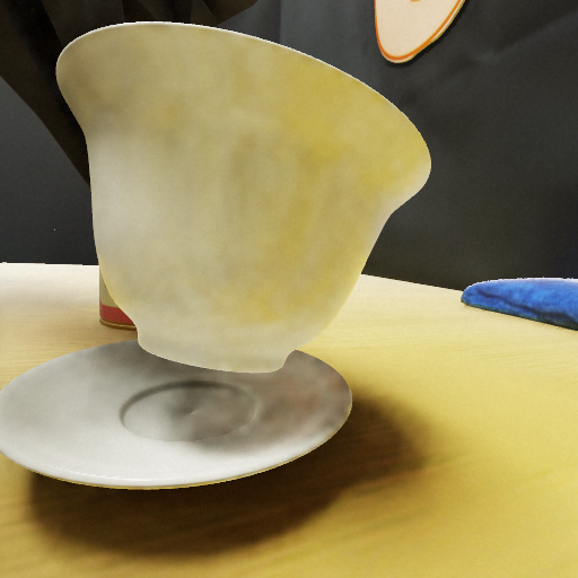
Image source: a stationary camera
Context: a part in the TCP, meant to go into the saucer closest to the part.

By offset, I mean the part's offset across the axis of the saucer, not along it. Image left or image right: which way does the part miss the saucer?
Image right
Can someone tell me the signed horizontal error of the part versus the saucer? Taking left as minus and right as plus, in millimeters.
+4.9 mm
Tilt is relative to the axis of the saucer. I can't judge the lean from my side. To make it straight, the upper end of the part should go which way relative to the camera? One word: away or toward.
toward
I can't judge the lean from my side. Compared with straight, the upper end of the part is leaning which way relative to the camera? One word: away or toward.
away
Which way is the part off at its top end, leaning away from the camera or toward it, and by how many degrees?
Away from the camera, 7°
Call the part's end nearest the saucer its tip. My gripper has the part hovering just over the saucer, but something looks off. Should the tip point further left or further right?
Further right.
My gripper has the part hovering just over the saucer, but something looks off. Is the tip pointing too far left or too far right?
Too far left.
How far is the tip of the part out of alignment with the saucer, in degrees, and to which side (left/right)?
10 degrees, left
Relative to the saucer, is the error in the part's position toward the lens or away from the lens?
Toward the lens
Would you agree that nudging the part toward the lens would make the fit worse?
Yes
